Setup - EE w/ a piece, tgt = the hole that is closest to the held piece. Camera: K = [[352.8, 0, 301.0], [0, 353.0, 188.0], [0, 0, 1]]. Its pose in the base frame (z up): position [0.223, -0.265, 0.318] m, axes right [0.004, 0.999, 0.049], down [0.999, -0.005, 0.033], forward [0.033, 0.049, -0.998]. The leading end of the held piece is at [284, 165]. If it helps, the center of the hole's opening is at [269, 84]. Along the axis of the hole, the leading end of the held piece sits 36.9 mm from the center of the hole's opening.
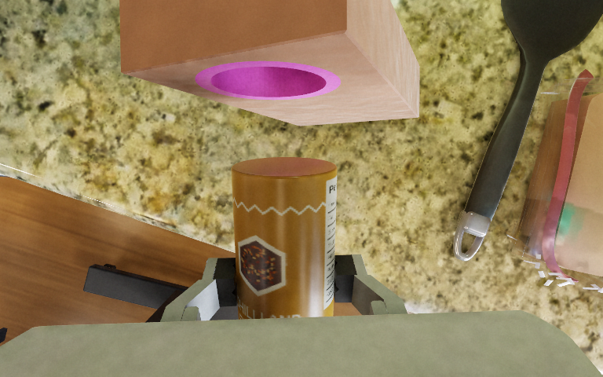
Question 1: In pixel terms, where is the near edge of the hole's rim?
[267, 66]

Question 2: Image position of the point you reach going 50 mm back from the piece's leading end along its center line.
[285, 265]

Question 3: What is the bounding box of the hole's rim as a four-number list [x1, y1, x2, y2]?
[210, 66, 326, 97]

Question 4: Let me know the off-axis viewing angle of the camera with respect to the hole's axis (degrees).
75.5 deg

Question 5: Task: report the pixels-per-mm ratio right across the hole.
2.2

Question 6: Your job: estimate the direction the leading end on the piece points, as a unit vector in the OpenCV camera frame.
[0.00, -0.97, -0.25]

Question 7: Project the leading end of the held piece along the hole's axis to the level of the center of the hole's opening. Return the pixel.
[284, 84]

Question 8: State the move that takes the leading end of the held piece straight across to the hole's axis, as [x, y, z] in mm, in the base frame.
[0.0, -6.8, -0.7]

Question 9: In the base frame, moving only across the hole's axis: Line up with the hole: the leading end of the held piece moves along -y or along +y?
-y

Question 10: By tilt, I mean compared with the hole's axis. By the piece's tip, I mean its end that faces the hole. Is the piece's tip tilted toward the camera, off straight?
Yes.

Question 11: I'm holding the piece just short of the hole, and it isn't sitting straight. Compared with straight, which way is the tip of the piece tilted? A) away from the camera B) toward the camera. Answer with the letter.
B

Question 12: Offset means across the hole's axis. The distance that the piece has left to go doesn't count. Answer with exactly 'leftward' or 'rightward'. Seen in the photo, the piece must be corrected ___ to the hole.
leftward

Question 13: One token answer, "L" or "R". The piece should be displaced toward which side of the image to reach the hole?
L

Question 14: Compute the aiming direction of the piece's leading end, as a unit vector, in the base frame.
[-0.98, -0.01, 0.22]
